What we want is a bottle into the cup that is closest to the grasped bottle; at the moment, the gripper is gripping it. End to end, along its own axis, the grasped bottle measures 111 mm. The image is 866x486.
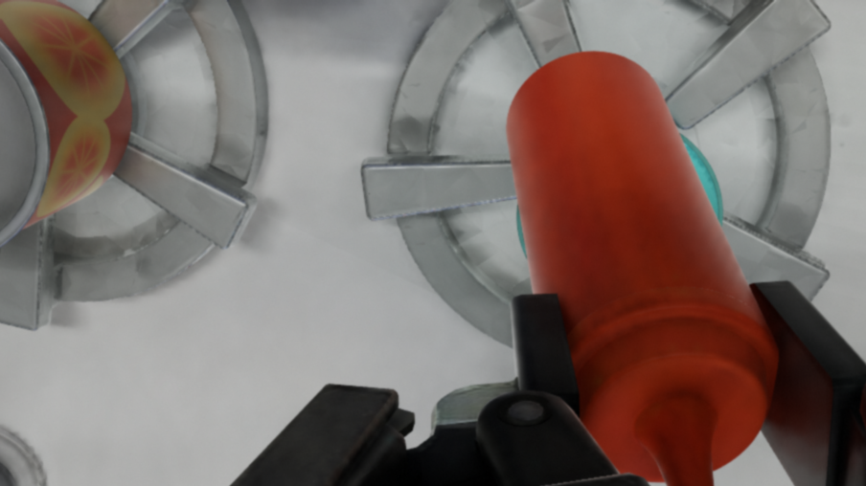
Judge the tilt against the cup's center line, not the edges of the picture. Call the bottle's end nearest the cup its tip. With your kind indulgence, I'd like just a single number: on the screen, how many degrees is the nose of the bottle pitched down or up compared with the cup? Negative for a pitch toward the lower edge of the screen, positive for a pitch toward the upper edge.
+20°

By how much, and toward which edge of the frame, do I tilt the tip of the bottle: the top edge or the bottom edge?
20° toward the bottom edge

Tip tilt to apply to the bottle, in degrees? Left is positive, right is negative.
-7°

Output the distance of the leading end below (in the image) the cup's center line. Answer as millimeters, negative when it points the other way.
-23.6

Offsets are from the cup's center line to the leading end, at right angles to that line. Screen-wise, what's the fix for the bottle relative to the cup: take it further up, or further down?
Take it further down on the screen.

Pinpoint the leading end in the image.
[585, 124]

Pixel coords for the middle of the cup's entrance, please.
[618, 217]

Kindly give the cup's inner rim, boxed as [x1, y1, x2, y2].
[521, 120, 717, 309]

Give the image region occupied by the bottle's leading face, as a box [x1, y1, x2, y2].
[505, 50, 664, 191]

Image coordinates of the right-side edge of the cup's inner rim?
[718, 220]

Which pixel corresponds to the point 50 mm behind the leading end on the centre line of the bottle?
[626, 257]

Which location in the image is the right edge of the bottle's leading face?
[664, 120]

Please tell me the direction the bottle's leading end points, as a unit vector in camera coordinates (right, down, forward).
[-0.03, -0.59, 0.80]

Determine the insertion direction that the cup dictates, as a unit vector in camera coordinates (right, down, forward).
[0.10, -0.29, 0.95]

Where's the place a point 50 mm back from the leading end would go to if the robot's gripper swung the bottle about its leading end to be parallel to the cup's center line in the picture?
[596, 168]

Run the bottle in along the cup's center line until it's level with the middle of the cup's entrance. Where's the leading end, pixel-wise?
[583, 116]
